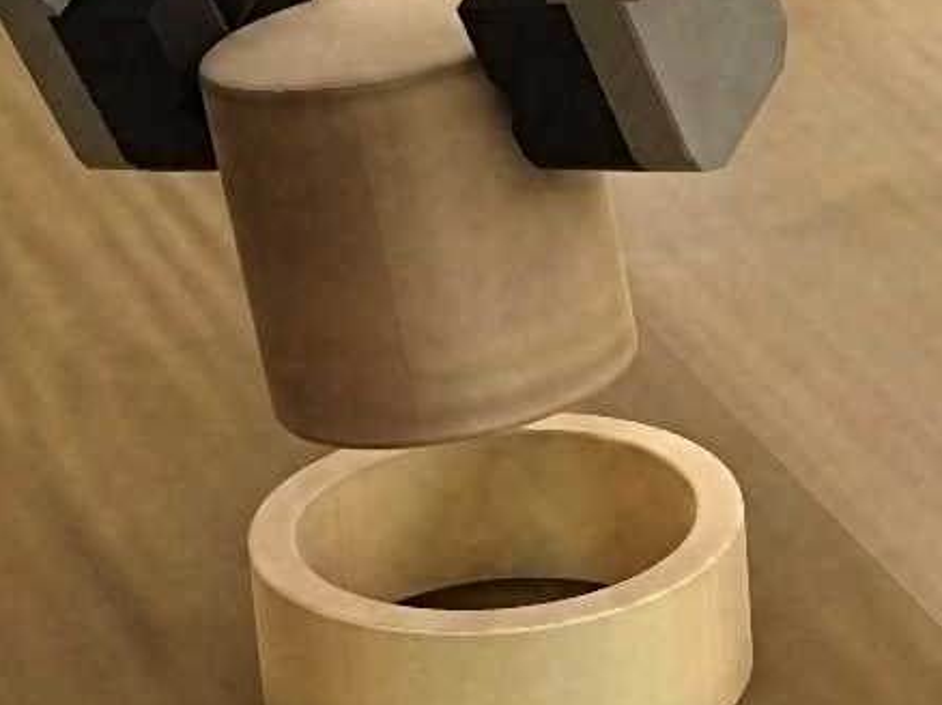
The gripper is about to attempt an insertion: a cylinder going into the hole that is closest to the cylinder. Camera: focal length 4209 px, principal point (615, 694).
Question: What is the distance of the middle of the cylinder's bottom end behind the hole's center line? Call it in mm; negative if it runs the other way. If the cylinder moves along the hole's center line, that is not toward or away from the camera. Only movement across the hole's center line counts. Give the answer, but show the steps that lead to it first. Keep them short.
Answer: Bottom at (456, 382), hole at (496, 517)
Gap along the axis ≈ 13.8 mm
Pushed straight in, it lands at (470, 539)
Its miss has a component of 19.7 px toward the viewer
Scale that way ≈ 5.48 px/mm
Offset = 19.7 / 5.48 = 3.6 mm
Final answer: -3.6

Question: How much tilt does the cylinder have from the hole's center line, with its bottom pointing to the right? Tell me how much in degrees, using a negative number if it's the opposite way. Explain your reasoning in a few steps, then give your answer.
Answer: Bottom at (456, 382)
20 mm back along its center line: (407, 139)
If it were straight, that would be at (436, 143)
The difference has a component of 28.9 px to the left
At about 13.08 px/mm, that's 28.9 / 13.08 = 2.2 mm
Its top leans asin(2.2 / 20) = 6° that way, so its bottom points to the right
Final answer: 6

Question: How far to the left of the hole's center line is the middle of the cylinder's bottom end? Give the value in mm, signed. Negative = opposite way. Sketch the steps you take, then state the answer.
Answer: Bottom at (456, 382), hole at (496, 517)
Gap along the axis ≈ 13.8 mm
Pushed straight in, it lands at (470, 539)
Its miss has a component of 27.6 px to the left
Scale that way ≈ 12.42 px/mm
Offset = 27.6 / 12.42 = 2.2 mm
Final answer: 2.2

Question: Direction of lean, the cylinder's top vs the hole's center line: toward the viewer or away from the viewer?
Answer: Away
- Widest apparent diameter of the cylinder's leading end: 370 px
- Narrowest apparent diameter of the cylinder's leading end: 121 px
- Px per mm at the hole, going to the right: 12.4
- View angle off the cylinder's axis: 71°
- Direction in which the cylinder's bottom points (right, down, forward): [0.17, 0.90, 0.40]
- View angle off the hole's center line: 64°
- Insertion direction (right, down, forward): [0.06, 0.88, 0.48]
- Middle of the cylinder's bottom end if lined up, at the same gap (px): (483, 361)
